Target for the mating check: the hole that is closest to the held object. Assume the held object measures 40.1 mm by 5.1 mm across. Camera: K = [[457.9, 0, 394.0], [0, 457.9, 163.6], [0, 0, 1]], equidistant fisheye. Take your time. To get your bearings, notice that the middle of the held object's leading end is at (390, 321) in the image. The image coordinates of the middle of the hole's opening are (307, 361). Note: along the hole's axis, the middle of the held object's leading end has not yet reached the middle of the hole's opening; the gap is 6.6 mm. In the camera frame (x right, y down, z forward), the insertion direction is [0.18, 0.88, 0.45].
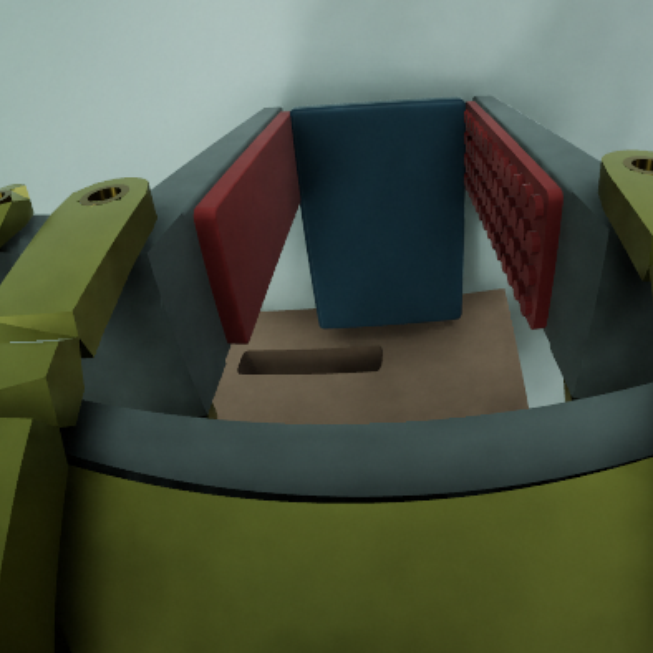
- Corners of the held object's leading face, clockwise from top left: (320, 320), (459, 310), (462, 321), (319, 331)
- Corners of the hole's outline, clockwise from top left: (243, 350), (383, 344), (381, 371), (235, 374)
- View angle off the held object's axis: 50.2°
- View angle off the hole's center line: 43.0°
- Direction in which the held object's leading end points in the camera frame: [0.05, 0.94, 0.34]
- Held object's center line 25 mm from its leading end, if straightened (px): (372, 254)
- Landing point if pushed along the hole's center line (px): (394, 336)

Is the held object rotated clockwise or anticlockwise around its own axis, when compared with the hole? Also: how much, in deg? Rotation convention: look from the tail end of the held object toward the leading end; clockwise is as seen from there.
6.7° anticlockwise

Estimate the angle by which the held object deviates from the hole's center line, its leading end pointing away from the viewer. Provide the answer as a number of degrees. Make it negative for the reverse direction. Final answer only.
-4.1

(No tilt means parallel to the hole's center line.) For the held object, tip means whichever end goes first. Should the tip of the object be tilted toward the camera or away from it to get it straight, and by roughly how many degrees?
Away from the camera, 4.1°

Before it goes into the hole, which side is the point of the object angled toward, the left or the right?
It's angled toward the left.

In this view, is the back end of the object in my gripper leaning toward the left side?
No
